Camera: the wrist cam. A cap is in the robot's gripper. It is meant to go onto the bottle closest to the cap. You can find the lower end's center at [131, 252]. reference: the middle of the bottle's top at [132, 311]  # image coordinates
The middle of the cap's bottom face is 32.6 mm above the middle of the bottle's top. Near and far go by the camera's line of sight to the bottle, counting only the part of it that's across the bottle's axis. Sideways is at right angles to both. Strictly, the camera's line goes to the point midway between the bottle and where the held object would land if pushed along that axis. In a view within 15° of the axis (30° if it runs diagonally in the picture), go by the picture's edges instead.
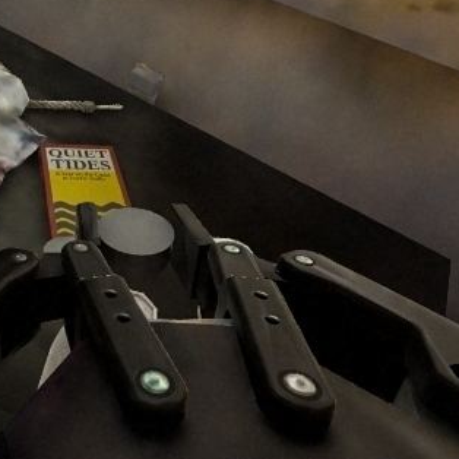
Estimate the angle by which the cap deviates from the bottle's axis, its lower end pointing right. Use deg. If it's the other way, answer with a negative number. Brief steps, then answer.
Lower end at [131, 252]
10 mm back along its center line: [134, 233]
If it were straight, that would be at [139, 236]
The difference has a component of 5.5 px left
At about 2.61 px/mm, that's 5.5 / 2.61 = 2.1 mm
Its back end leans asin(2.1 / 10) = 12° that way, so its lower end points right
So: 12

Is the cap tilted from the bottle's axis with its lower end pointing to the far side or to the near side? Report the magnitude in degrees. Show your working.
Lower end at [131, 252]
10 mm back along its center line: [134, 233]
If it were straight, that would be at [139, 236]
The difference has a component of 1.4 px to the far side
At about 1.8 px/mm, that's 1.4 / 1.8 = 0.8 mm
Its back end leans asin(0.8 / 10) = 5° that way, so its lower end points to the near side
So: Near side, 5°

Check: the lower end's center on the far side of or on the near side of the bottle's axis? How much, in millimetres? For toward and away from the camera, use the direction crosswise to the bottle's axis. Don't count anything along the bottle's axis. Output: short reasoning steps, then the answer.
Lower end at [131, 252], bottle at [132, 311]
Gap along the axis ≈ 32.6 mm
Pushed straight on, it lands at [111, 295]
Its miss has a component of 3.6 px to the far side
Scale that way ≈ 1.76 px/mm
Offset = 3.6 / 1.76 = 2.0 mm
So: Far side, 2.0 mm

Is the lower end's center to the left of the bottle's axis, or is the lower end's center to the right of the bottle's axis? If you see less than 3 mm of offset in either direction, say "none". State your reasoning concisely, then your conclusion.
Lower end at [131, 252], bottle at [132, 311]
Gap along the axis ≈ 32.6 mm
Pushed straight on, it lands at [111, 295]
Its miss has a component of 25.2 px left
Scale that way ≈ 2.23 px/mm
Offset = 25.2 / 2.23 = 11.3 mm
So: Left
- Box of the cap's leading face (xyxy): [95, 230, 168, 278]
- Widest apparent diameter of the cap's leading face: 74 px
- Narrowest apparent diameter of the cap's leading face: 47 px
